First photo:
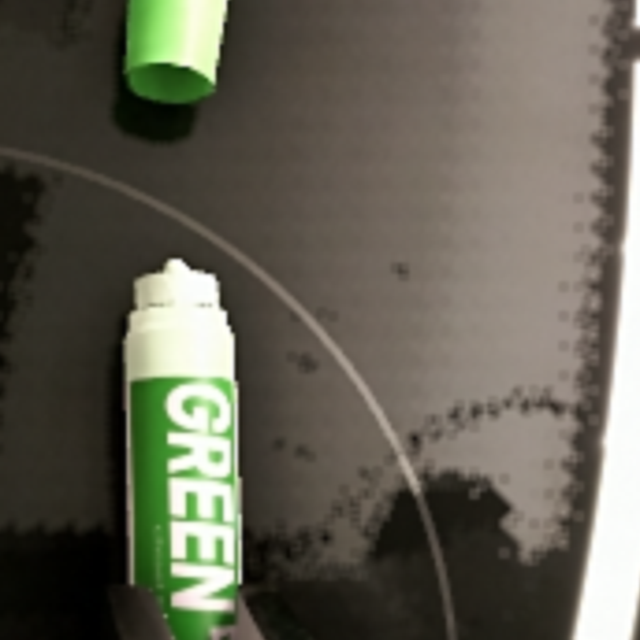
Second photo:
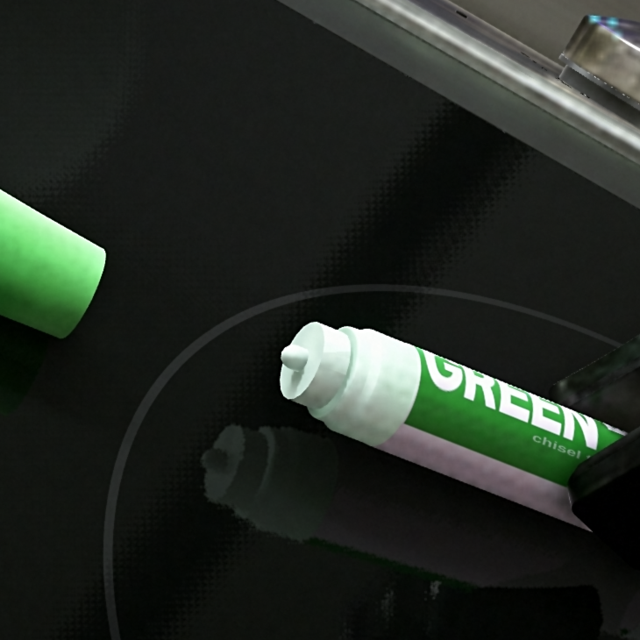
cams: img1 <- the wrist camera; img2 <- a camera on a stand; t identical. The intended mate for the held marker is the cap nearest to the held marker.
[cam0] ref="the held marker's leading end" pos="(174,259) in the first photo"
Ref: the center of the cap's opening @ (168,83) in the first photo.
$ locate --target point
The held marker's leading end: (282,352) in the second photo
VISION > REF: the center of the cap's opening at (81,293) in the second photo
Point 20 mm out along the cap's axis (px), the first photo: (157,184)
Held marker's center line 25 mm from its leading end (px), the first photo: (181,408)
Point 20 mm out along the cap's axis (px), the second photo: (191,346)
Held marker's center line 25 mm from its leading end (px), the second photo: (409,403)
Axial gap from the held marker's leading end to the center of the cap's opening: 34.6 mm
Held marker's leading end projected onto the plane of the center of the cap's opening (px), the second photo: (95,262)
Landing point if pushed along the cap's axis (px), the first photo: (194,78)
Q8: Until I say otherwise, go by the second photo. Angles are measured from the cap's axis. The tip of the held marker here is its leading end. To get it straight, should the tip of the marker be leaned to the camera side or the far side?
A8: Lean it 9° to the far side.
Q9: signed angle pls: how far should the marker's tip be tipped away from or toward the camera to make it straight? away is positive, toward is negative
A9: +9°
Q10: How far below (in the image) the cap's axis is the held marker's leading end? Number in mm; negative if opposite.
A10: -5.5
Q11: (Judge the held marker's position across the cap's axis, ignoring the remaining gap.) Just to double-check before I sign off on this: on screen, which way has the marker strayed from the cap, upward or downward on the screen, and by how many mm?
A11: Upward, 5.5 mm
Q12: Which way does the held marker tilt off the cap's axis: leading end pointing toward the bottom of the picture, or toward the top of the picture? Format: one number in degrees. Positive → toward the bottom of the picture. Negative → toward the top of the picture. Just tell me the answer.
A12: +4
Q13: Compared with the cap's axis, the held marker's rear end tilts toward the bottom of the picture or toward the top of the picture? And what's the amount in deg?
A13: 4° up
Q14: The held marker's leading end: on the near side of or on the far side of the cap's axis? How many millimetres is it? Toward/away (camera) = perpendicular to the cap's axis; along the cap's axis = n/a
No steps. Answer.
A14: 0.8 mm to the far side
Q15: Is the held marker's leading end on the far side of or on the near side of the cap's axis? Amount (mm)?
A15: 0.8 mm to the far side
